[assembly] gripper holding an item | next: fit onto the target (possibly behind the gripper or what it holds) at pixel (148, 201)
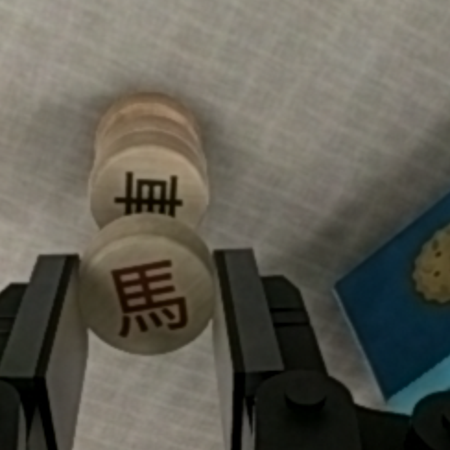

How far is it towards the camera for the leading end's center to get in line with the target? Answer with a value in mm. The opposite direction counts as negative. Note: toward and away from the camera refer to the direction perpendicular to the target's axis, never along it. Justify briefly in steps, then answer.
Leading end at x=148, y=271, target at x=148, y=201
Gap along the axis ≈ 17.6 mm
Pushed straight on, it lands at x=149, y=227
Its miss has a component of 25.1 px further from the camera
Scale that way ≈ 4.36 px/mm
Offset = 25.1 / 4.36 = 5.8 mm
So: 5.8
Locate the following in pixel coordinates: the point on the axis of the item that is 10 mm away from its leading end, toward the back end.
x=146, y=299
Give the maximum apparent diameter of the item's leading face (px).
132 px
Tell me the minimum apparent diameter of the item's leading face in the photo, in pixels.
115 px
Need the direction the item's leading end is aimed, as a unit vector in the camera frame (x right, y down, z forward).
[-0.02, -0.44, 0.90]
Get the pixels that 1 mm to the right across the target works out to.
4.9
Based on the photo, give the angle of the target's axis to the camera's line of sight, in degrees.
26°
